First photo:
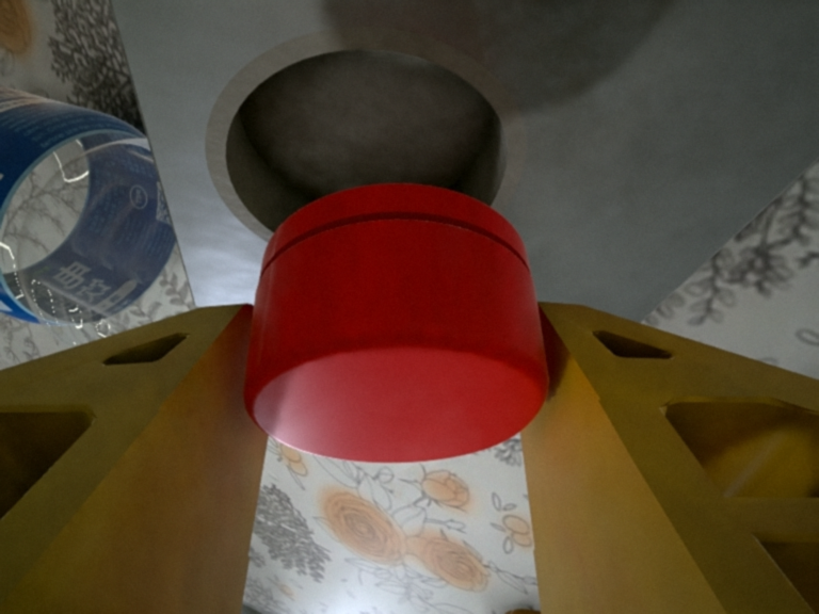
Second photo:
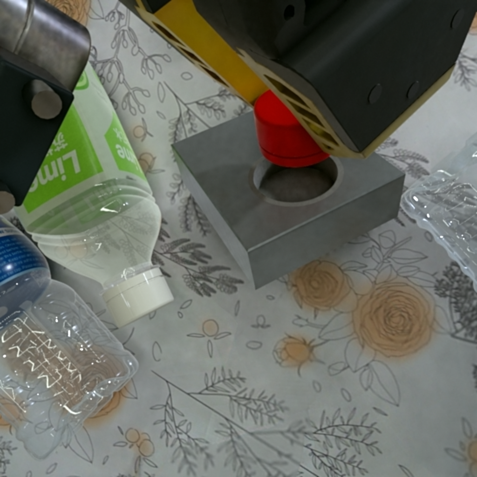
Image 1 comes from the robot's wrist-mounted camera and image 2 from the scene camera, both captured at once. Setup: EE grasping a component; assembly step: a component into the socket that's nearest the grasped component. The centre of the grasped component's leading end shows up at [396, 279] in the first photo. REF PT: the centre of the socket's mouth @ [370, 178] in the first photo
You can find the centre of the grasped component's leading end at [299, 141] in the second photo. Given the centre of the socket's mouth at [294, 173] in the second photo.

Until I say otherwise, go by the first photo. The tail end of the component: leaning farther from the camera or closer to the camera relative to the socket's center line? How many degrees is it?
Closer, 2 deg

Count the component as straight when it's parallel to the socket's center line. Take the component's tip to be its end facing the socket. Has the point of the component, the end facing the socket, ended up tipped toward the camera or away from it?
Away from it

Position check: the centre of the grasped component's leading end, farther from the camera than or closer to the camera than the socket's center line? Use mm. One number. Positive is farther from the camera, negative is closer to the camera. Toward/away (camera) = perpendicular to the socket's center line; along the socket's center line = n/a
+5.2

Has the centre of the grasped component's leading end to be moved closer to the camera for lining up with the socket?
Yes

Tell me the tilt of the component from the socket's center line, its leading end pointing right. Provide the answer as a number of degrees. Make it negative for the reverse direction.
0

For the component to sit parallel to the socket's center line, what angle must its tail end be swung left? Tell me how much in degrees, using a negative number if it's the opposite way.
0

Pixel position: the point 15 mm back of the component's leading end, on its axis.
[398, 401]

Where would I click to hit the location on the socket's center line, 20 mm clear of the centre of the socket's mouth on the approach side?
[370, 328]

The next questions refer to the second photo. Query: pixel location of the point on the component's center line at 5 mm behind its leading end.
[298, 129]

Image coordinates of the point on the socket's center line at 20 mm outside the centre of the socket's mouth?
[291, 128]

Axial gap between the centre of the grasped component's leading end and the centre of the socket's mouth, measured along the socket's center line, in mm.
10.7 mm

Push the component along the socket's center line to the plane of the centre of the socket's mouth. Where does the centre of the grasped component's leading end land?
[300, 163]

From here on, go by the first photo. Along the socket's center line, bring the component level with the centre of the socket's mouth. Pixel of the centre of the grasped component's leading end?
[394, 209]

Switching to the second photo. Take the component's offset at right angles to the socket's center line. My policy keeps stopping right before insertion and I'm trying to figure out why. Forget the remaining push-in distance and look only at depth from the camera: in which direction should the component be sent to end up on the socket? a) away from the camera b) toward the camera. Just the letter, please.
b

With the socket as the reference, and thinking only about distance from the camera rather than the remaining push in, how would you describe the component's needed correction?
Closer to the camera

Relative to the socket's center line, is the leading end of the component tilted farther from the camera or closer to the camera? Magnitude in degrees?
Farther, 2 deg

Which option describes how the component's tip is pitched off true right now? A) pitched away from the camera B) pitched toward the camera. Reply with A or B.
A
